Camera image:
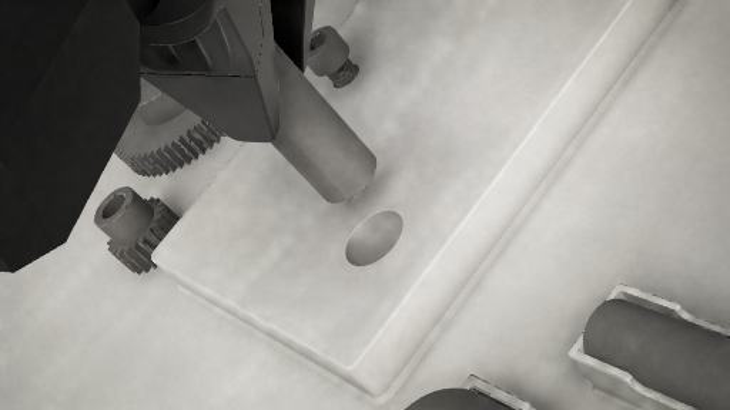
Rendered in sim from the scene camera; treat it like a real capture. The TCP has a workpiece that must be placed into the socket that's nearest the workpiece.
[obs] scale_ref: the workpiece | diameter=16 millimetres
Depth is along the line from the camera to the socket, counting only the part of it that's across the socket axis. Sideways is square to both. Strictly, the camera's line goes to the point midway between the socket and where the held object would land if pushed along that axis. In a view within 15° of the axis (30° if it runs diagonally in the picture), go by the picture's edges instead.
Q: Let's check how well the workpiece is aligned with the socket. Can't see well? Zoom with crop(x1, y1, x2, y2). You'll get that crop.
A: crop(210, 50, 480, 320)
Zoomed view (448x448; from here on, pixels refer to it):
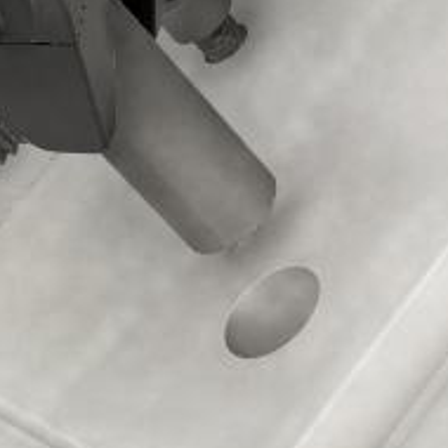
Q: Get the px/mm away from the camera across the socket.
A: 3.9
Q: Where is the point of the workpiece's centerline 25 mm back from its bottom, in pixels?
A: (130, 100)
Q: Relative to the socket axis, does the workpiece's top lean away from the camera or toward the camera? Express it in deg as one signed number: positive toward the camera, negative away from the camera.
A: 2
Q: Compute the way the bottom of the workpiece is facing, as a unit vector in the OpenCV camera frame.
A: [0.55, 0.60, 0.59]
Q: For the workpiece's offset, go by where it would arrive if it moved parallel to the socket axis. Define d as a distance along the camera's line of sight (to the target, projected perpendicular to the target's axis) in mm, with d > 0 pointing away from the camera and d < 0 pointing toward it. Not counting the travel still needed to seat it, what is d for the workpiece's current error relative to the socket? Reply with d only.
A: 2
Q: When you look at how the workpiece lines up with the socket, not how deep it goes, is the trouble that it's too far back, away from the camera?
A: Yes
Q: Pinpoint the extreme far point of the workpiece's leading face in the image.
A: (210, 189)
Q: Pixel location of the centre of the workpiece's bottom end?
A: (232, 211)
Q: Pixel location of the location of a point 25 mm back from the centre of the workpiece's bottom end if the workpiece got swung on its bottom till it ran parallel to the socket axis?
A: (128, 99)
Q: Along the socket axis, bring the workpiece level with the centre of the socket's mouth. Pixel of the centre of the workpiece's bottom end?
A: (294, 279)
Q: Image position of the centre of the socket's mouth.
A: (271, 310)
